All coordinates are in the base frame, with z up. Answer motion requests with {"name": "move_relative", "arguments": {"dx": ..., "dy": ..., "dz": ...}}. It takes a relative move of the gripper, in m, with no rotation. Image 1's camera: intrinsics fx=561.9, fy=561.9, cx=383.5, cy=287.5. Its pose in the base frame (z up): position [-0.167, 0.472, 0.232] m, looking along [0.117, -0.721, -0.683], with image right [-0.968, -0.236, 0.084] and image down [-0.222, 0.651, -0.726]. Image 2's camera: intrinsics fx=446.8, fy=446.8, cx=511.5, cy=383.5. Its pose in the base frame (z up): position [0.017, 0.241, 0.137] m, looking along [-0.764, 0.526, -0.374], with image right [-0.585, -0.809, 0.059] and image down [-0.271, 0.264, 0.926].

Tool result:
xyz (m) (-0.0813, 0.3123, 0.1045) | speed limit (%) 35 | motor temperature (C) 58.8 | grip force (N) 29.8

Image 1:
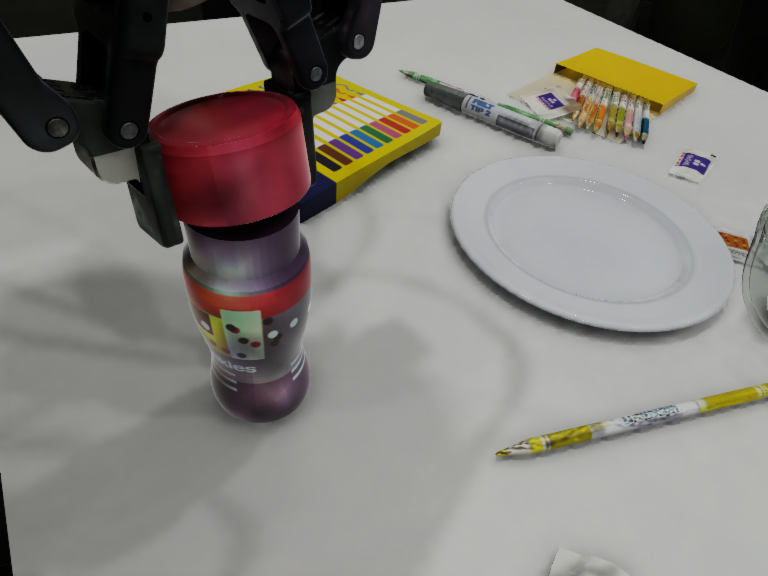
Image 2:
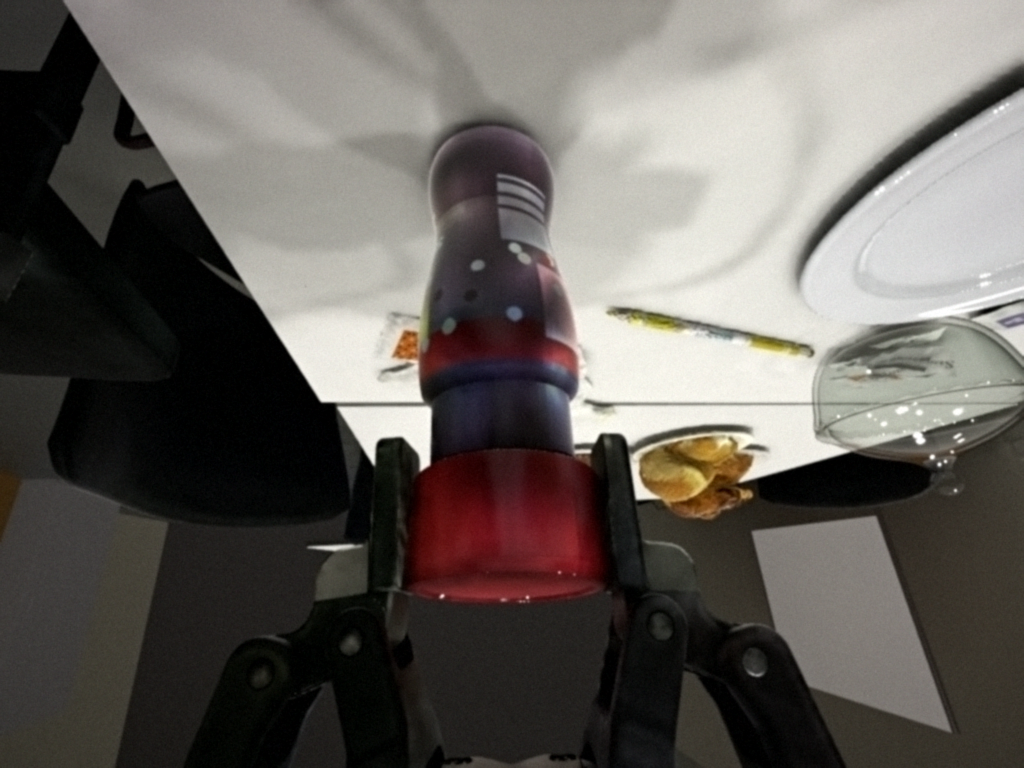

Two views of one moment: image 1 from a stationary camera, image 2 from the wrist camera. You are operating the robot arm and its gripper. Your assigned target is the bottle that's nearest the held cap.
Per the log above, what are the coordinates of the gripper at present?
(-0.0813, 0.3123, 0.1045)
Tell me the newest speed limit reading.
35%
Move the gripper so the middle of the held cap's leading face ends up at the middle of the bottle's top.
{"name": "move_relative", "arguments": {"dx": 0.0000, "dy": 0.0006, "dz": -0.0057}}
